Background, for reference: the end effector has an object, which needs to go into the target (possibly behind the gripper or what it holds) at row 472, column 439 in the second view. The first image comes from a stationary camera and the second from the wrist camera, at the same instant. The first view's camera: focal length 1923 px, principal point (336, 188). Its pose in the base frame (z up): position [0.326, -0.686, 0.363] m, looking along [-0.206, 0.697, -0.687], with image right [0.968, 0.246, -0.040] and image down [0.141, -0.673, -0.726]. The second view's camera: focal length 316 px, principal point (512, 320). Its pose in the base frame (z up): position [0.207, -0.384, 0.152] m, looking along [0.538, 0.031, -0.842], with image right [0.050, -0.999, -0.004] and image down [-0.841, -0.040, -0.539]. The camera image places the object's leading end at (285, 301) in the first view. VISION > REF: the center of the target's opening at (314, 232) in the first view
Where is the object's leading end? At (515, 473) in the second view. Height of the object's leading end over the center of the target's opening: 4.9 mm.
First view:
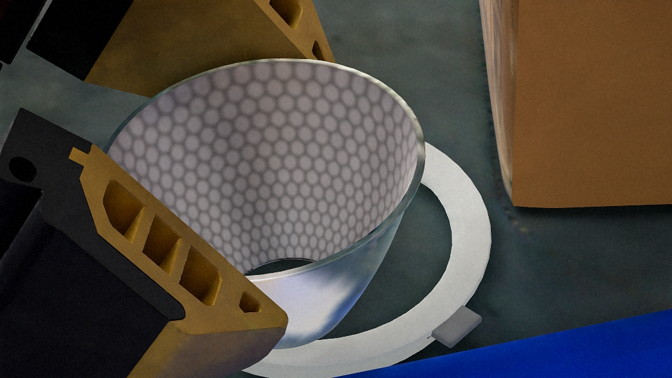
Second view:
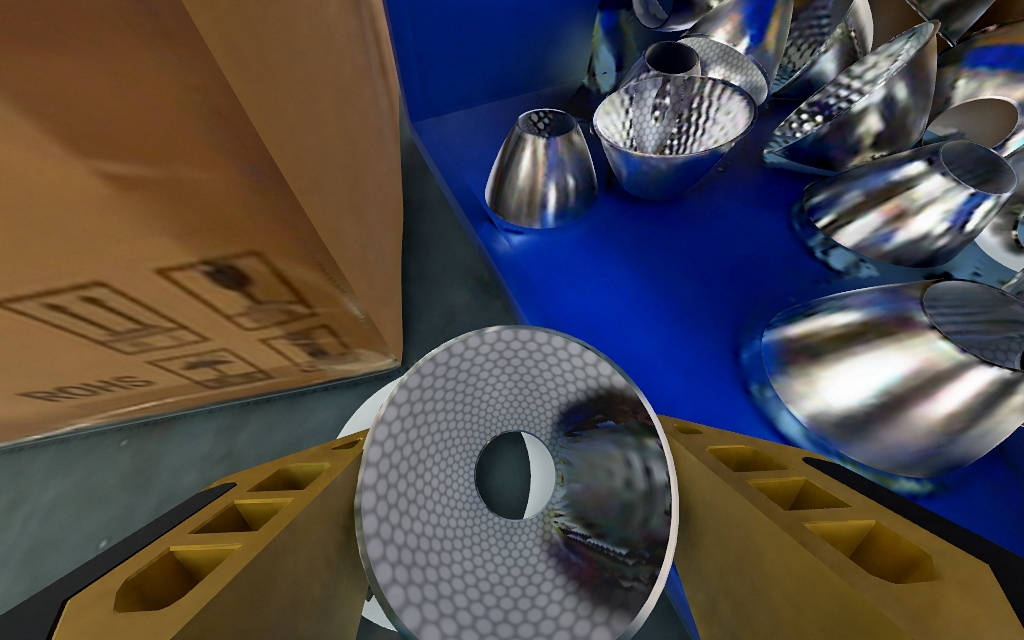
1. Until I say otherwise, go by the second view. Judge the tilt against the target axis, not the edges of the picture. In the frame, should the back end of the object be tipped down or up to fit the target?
up

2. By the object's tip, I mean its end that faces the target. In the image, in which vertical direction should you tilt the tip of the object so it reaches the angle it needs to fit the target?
Down

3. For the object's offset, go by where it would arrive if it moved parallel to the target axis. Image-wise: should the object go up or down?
Up

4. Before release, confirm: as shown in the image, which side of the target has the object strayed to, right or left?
Right

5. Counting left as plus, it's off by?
-29.0 mm
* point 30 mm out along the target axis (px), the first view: (308, 145)
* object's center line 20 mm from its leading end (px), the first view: (273, 242)
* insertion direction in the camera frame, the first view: [0.04, 0.73, 0.69]
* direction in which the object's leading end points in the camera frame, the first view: [0.12, 0.73, 0.67]
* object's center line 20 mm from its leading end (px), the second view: (515, 470)
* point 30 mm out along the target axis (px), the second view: (419, 459)
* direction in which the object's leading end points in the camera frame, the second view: [0.01, 0.47, 0.88]
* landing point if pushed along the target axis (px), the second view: (515, 474)
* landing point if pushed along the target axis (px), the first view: (286, 315)
